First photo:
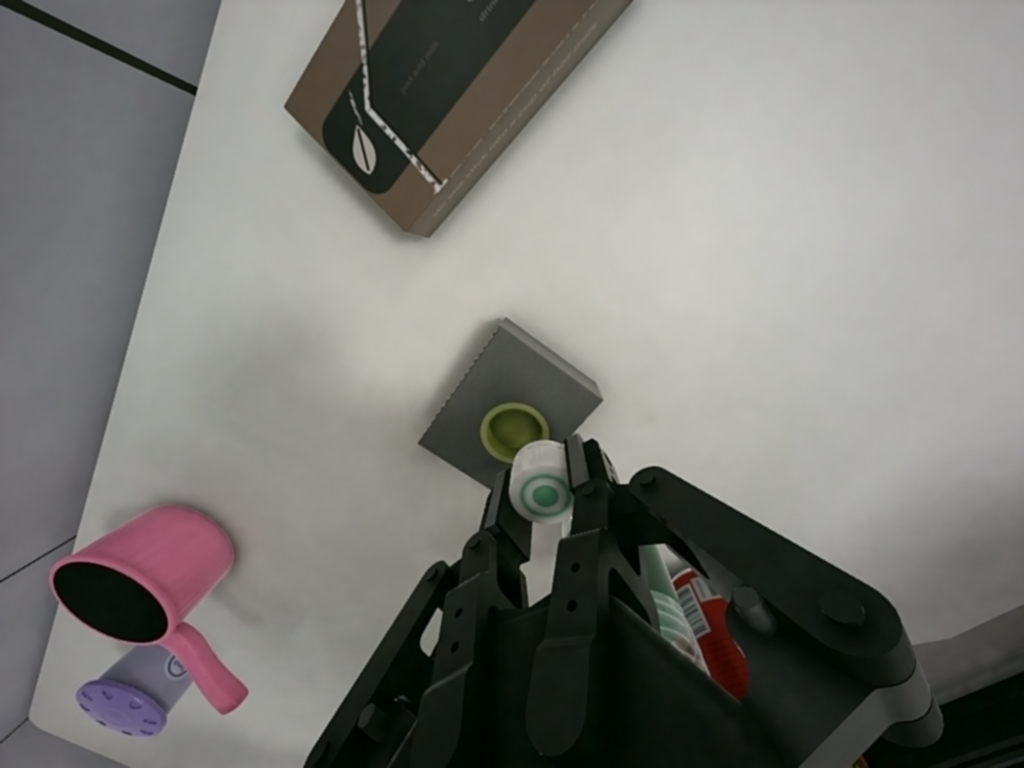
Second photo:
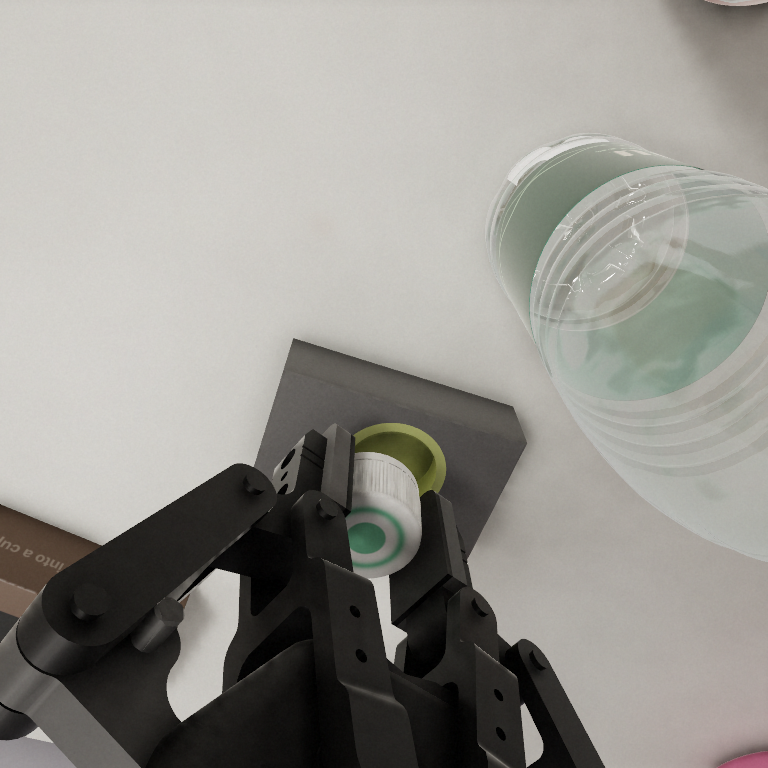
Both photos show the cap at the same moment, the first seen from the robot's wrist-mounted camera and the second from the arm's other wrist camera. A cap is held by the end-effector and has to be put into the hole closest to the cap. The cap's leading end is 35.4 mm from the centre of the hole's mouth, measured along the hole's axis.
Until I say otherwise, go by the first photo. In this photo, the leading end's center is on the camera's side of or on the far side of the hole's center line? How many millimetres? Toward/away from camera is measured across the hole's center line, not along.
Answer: Camera's side, 3.5 mm
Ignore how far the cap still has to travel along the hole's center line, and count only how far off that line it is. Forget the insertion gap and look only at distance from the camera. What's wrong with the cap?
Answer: Too close to the camera.
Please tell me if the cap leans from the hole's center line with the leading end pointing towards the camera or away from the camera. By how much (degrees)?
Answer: Away, 1°
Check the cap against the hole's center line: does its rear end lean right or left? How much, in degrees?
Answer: 0°
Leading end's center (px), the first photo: x=545, y=468
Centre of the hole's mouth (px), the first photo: x=514, y=434
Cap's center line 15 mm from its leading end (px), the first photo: x=545, y=489
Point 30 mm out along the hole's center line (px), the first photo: x=509, y=465
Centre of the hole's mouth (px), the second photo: x=390, y=471
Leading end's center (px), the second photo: x=367, y=494
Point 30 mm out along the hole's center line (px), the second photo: x=392, y=525
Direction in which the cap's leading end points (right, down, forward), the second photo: [0.00, -0.45, 0.89]
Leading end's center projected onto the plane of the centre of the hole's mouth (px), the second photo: x=369, y=433
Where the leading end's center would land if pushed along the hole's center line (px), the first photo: x=544, y=431
